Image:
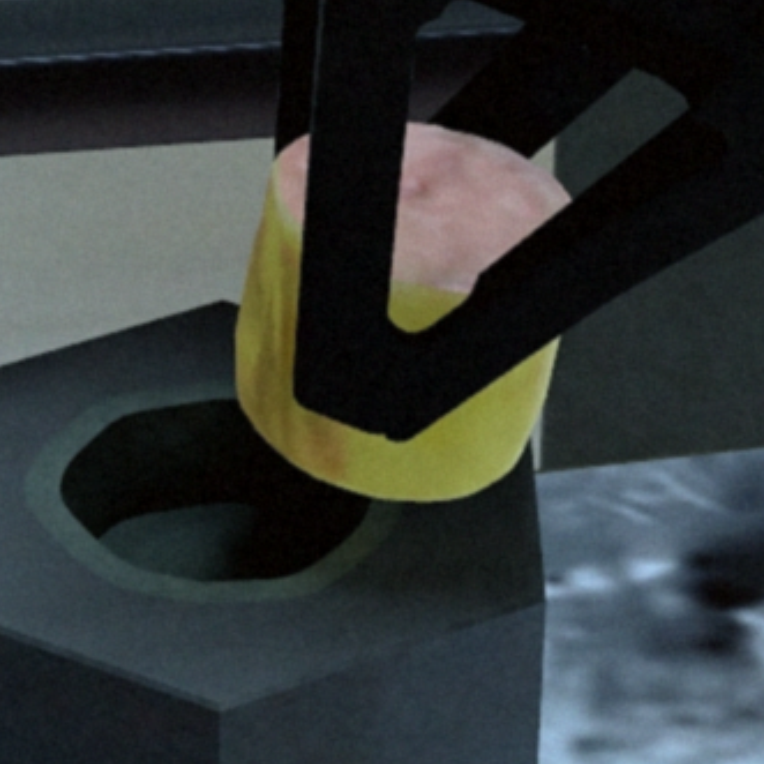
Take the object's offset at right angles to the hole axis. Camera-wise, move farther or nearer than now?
Farther
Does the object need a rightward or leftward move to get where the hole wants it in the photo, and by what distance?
Leftward, 19.0 mm
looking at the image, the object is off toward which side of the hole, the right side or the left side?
the right side
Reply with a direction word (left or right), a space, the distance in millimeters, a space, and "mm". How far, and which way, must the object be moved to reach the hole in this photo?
left 19.0 mm
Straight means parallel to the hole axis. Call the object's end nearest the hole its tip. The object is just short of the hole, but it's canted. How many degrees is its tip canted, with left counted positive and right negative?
+9.7°
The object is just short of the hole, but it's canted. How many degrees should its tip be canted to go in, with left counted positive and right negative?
-9.7°
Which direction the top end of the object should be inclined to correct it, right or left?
It should be inclined to the left.
